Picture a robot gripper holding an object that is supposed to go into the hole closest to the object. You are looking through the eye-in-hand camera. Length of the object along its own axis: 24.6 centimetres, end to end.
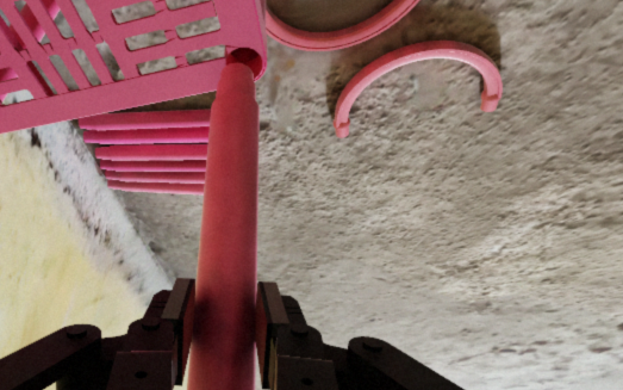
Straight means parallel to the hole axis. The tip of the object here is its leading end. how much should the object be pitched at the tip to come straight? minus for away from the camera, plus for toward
-8.5°
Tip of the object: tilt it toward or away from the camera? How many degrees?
Away, 8.5°
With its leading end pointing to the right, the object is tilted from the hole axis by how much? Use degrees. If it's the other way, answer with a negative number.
-0.9
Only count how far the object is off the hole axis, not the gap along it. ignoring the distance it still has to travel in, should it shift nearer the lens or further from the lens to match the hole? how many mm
further from the lens, 5 mm
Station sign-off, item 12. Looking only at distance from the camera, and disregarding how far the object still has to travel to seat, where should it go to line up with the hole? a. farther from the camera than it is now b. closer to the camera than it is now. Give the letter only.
a
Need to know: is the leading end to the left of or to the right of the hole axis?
Left
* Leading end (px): (236, 76)
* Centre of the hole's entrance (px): (244, 64)
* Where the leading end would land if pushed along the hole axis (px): (238, 56)
